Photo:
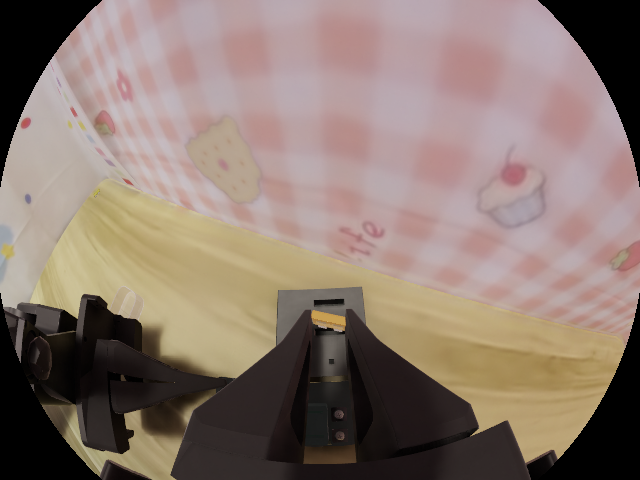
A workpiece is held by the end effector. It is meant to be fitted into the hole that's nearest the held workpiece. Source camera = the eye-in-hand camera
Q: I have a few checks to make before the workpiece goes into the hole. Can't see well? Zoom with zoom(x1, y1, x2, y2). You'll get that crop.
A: zoom(280, 270, 380, 370)
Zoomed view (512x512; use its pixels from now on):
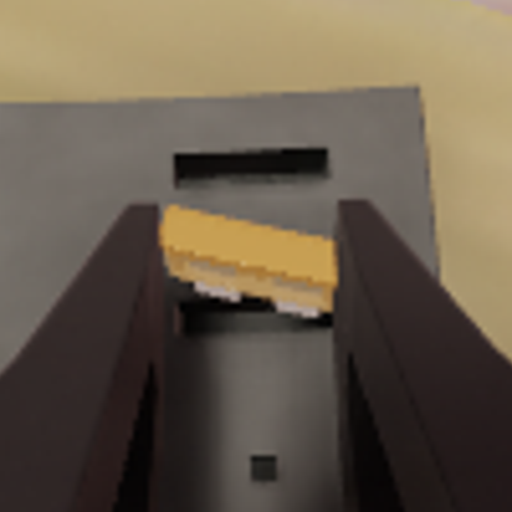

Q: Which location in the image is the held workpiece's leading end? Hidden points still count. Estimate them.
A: (257, 302)

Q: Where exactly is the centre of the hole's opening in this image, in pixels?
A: (257, 314)

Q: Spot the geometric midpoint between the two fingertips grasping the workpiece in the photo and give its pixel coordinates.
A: (248, 248)

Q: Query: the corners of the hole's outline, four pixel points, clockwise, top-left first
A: (175, 299), (338, 292), (341, 328), (175, 336)

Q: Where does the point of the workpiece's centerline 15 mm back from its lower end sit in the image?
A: (253, 255)

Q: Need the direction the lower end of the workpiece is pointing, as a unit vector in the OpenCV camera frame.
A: [0.07, 0.66, 0.75]

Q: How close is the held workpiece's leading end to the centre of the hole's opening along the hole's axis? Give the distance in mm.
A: Unclear when looking along the axis: roughly 0 to 10 mm. A side view would settle it.

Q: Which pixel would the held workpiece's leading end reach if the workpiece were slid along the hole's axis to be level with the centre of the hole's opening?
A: (257, 311)

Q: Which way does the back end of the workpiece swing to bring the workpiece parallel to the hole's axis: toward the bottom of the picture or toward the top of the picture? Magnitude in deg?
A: Down, 9°

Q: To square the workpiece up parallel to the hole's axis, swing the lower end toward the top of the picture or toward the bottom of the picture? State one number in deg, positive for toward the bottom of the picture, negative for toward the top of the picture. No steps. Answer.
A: -9

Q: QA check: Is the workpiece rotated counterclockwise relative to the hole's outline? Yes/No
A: No

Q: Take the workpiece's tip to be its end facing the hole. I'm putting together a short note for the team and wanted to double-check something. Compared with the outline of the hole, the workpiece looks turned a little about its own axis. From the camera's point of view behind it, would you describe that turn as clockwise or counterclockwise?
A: Clockwise

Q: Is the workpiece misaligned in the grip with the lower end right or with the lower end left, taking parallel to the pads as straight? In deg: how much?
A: Right, 2°

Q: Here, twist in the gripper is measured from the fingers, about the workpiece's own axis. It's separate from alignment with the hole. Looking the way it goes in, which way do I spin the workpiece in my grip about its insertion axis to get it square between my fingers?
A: Counterclockwise

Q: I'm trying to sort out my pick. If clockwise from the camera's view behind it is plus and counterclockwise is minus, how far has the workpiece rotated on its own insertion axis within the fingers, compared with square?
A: 15°
